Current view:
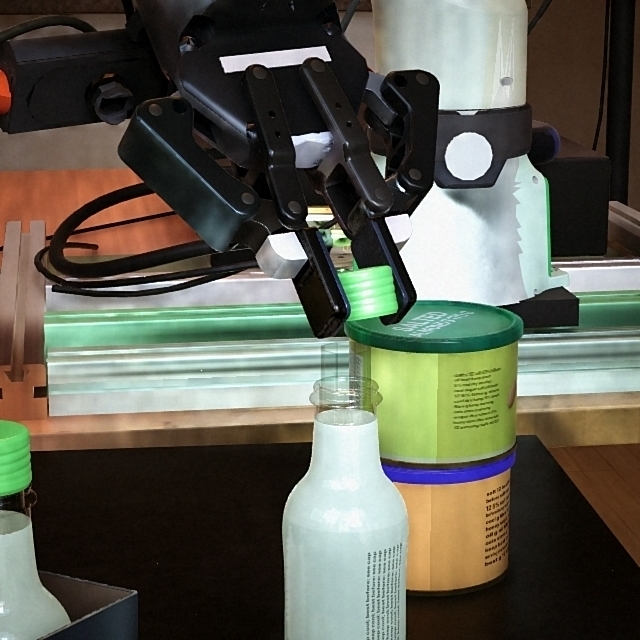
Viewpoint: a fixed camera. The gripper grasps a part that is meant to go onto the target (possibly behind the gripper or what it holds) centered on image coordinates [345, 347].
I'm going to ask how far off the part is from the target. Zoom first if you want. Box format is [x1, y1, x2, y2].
[290, 200, 470, 380]
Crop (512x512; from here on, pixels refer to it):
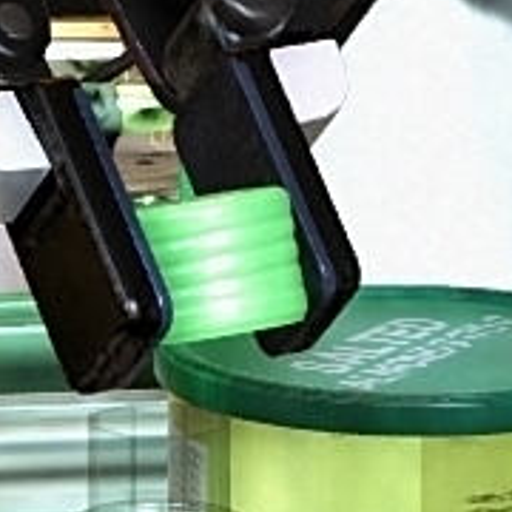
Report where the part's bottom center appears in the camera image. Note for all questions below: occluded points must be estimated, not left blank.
(213, 332)
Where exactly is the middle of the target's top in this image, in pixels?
(158, 420)
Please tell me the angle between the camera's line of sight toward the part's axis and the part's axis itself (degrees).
87
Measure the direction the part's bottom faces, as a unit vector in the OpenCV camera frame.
[0.16, 0.99, 0.05]
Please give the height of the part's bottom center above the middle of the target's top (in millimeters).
13.6
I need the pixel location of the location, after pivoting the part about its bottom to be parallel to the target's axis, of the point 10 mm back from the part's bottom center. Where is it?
(214, 258)
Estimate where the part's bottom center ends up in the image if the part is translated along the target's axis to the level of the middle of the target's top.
(213, 433)
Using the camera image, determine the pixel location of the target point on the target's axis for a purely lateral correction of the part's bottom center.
(159, 321)
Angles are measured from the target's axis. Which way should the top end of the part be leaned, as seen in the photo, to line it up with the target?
Right
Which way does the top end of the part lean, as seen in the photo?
Left
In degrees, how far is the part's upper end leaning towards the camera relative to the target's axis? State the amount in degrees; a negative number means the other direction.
-10
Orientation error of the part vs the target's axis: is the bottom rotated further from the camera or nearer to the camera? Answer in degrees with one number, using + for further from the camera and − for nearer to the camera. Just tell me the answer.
-10
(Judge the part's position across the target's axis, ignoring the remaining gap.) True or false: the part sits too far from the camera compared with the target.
False
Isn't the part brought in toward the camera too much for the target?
Yes
